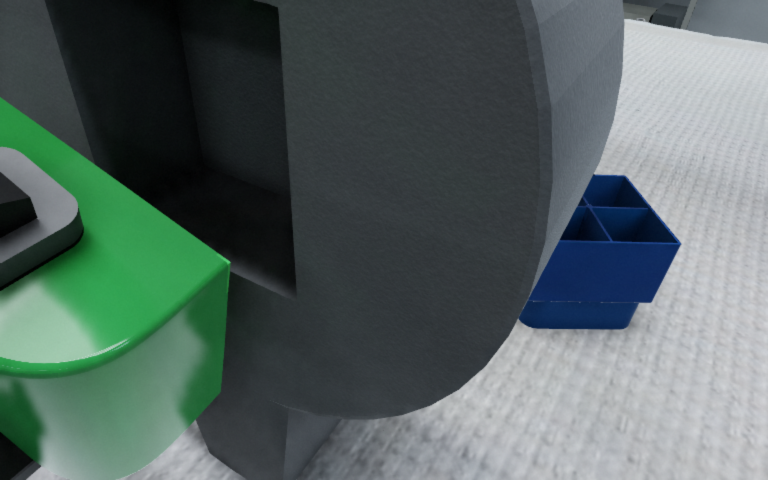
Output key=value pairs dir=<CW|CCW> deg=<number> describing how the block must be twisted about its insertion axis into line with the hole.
dir=CCW deg=18
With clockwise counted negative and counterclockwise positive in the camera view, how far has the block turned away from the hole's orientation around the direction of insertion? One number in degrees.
-18°
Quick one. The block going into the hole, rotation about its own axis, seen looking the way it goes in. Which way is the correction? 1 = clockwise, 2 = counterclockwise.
2
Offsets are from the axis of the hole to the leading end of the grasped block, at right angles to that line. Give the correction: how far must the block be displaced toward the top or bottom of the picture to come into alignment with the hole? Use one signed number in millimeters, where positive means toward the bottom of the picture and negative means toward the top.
-19 mm
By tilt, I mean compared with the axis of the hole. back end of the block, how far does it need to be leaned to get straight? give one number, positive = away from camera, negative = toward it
-4°
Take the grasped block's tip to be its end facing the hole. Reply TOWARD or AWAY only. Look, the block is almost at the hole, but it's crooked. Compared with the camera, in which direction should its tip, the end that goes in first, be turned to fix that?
AWAY
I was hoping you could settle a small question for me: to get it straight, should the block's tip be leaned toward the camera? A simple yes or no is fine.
No
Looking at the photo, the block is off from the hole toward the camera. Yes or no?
No
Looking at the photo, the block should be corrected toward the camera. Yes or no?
Yes
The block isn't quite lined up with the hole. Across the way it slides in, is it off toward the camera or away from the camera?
away
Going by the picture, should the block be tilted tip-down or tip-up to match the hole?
tip-down
